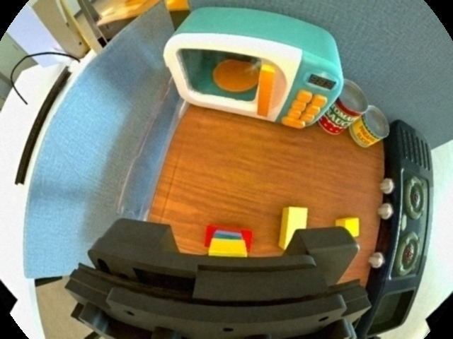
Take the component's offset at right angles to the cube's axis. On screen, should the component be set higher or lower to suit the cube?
higher
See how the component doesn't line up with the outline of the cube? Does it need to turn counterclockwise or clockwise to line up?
clockwise
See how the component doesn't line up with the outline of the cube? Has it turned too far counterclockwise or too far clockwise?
counterclockwise
